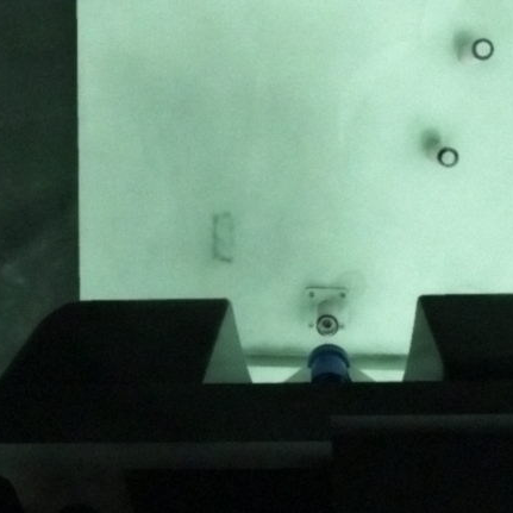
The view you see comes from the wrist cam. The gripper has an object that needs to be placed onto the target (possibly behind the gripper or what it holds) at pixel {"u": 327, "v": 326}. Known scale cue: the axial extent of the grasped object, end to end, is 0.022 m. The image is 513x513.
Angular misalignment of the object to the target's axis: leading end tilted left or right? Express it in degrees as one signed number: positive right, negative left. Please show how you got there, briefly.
Leading end at [328, 362]
10 mm back along its center line: [329, 382]
If it were straight, that would be at [329, 379]
The difference has a component of 0.5 px left
At about 3.2 px/mm, that's 0.5 / 3.2 = 0.2 mm
Its rear end leans asin(0.2 / 10) = 1° that way, so its leading end points right
Final answer: 1

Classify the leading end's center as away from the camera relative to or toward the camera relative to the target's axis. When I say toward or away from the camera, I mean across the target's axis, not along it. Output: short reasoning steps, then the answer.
Leading end at [328, 362], target at [327, 326]
Gap along the axis ≈ 18.2 mm
Pushed straight on, it lands at [327, 336]
Its miss has a component of 10.5 px away from the camera
Scale that way ≈ 2.62 px/mm
Offset = 10.5 / 2.62 = 4.0 mm
Final answer: Away
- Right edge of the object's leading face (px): [350, 362]
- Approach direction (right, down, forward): [0.02, -0.06, 1.00]
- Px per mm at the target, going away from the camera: 2.6
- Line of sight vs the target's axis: 25°
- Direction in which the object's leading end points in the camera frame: [0.03, -0.15, 0.99]
